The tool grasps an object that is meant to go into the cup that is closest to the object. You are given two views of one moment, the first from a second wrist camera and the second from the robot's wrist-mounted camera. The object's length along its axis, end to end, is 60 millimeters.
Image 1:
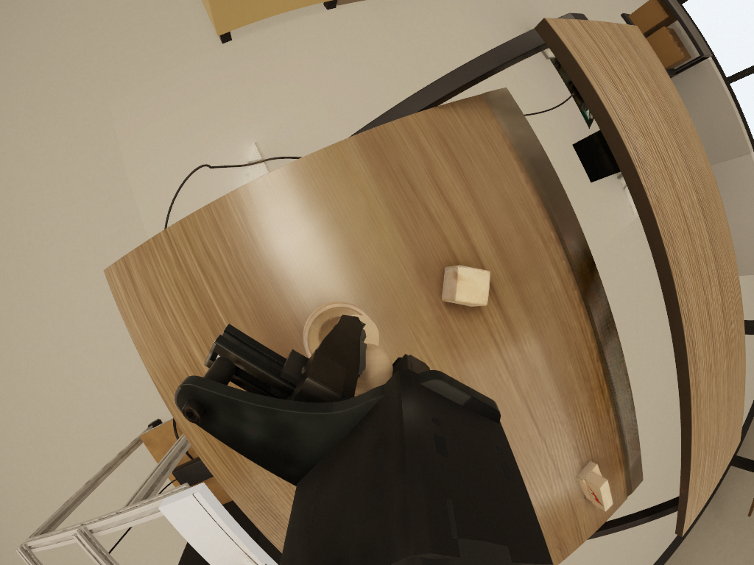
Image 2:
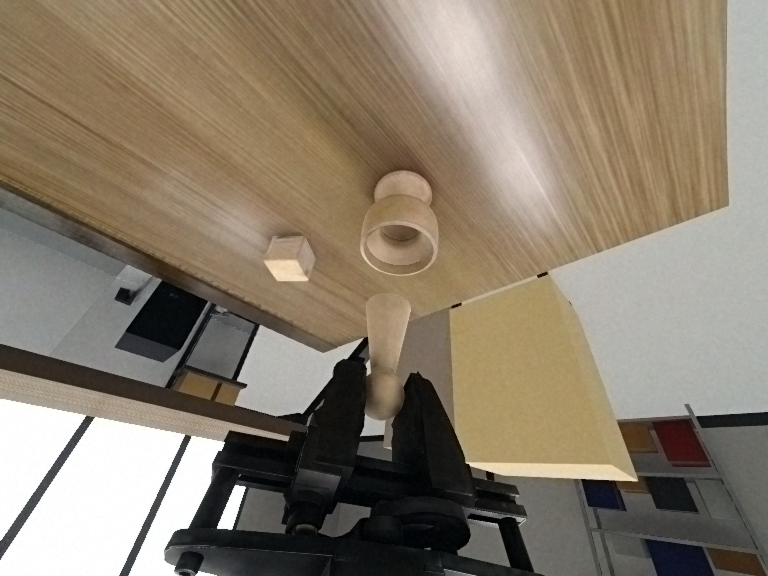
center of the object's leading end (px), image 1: (355, 337)
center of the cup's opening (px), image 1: (340, 339)
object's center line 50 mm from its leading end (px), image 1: (367, 369)
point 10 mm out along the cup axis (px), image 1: (342, 341)
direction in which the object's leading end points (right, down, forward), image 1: [-0.15, -0.09, 0.98]
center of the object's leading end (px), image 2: (388, 307)
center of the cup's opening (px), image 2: (398, 251)
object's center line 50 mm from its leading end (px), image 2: (381, 396)
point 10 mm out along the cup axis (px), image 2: (397, 263)
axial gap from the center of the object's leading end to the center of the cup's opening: 37 mm
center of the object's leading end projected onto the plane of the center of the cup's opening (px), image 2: (393, 259)
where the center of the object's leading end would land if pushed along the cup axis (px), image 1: (347, 330)
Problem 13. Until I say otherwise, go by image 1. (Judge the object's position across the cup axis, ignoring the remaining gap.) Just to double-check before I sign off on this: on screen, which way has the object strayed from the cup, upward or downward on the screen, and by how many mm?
Upward, 6 mm
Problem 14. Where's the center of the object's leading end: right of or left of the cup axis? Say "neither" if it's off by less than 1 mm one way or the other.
right
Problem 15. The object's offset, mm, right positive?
4 mm
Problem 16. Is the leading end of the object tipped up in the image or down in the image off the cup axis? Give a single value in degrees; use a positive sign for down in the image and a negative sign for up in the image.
-7
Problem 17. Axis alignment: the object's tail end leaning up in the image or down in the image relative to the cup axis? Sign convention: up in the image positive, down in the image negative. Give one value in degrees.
-7
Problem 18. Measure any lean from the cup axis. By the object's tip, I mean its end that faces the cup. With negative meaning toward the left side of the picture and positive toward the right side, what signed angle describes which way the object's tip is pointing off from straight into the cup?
+3°
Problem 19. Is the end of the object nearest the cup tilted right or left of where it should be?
right
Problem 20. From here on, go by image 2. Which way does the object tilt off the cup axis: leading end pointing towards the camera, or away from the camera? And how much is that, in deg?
away, 8 deg
